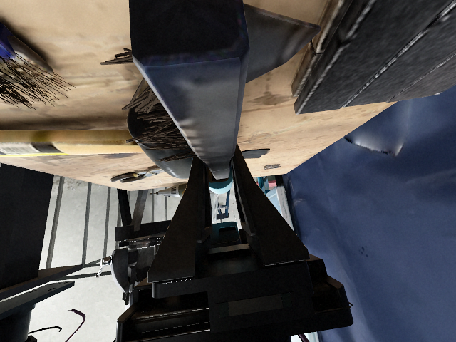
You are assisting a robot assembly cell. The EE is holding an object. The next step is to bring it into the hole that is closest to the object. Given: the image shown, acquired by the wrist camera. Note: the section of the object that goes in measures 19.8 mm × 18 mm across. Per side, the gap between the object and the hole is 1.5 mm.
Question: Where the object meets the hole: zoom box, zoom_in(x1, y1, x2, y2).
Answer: zoom_in(170, 110, 270, 210)
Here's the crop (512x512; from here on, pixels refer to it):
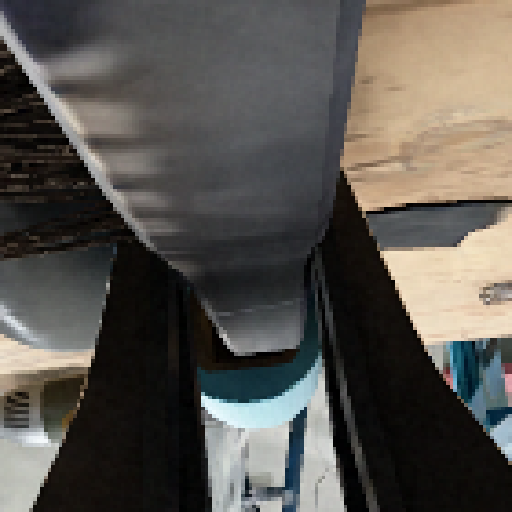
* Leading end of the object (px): (262, 318)
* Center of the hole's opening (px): (243, 321)
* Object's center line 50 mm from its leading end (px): (254, 278)
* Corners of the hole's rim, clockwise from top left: (197, 289), (281, 280), (290, 355), (203, 364)
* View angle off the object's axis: 9 deg

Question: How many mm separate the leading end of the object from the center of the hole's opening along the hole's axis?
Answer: Hard to tell when looking along the axis: roughly 2 to 25 mm. A side view would help.
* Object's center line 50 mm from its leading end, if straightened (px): (251, 259)
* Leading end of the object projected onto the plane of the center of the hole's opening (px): (263, 323)

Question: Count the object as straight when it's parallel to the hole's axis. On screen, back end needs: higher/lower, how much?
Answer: Higher, 5°

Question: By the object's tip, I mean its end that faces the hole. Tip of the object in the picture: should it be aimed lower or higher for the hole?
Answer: lower

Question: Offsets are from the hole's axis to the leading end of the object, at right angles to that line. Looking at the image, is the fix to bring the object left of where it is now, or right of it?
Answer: The fix is to bring it left.

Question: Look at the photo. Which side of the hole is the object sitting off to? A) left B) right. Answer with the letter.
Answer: B

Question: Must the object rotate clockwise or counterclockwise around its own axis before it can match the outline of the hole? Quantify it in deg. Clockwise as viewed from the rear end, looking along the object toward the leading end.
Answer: Clockwise, 1 deg
